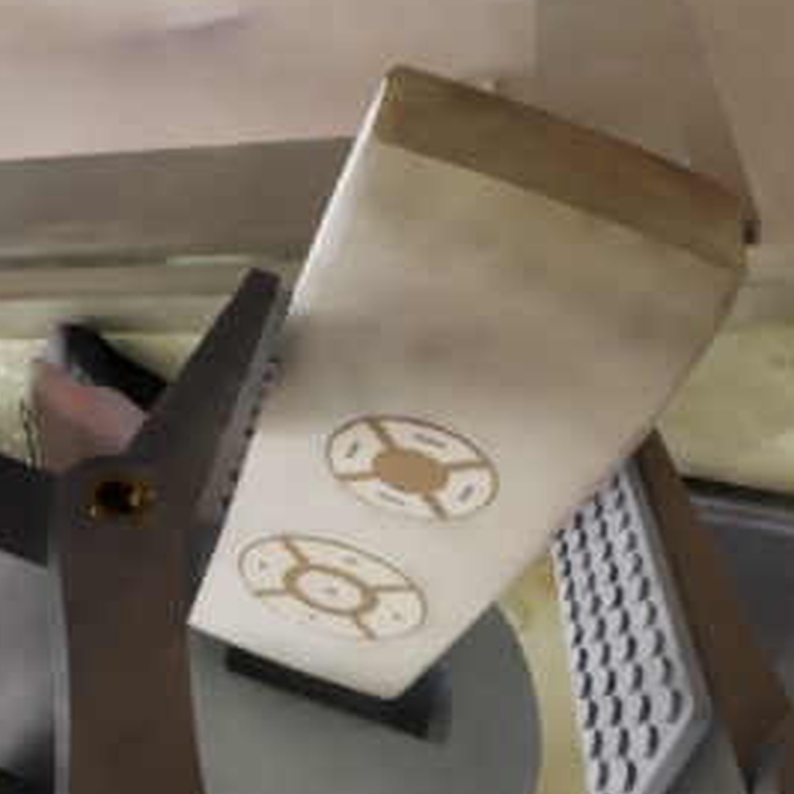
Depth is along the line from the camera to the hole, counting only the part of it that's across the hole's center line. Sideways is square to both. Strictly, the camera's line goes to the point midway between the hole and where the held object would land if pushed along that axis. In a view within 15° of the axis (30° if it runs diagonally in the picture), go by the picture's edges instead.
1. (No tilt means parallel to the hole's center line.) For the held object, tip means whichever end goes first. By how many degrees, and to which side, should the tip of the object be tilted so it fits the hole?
3° to the right
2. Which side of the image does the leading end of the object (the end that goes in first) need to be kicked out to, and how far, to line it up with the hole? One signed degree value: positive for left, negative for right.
-3°
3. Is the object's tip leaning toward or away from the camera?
It's leaning away from the camera.
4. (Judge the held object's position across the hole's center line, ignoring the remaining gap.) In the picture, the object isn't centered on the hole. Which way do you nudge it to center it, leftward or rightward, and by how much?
Rightward, 13 mm
